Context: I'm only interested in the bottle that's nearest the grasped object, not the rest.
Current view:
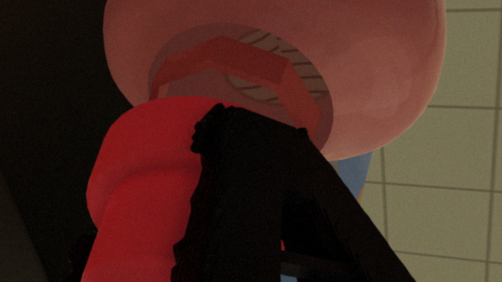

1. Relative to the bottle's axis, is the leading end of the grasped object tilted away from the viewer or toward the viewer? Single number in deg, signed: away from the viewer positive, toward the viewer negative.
-3

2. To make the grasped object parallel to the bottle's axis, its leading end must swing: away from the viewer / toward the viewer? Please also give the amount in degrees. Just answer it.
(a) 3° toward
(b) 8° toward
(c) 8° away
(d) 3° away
d

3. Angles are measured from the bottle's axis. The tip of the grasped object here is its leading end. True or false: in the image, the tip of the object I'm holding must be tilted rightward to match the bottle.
True

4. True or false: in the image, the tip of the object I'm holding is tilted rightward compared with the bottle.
False

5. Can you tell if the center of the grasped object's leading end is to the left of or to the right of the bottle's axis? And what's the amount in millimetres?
0 mm

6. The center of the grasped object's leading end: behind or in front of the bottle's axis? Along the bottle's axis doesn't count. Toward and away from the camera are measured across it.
behind

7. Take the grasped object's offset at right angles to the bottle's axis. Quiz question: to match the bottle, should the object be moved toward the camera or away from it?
Toward it

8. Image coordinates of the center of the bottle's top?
(222, 134)

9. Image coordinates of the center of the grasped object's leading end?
(204, 175)

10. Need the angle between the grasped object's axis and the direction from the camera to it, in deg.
49°

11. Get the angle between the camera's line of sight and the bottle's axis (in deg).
43°

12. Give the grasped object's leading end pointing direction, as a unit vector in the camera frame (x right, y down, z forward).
[0.23, -0.66, 0.71]

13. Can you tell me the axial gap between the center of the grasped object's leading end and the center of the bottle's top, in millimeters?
6 mm

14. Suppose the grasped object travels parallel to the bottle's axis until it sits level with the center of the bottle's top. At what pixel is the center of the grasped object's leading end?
(214, 151)

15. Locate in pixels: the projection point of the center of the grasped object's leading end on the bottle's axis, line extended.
(211, 158)
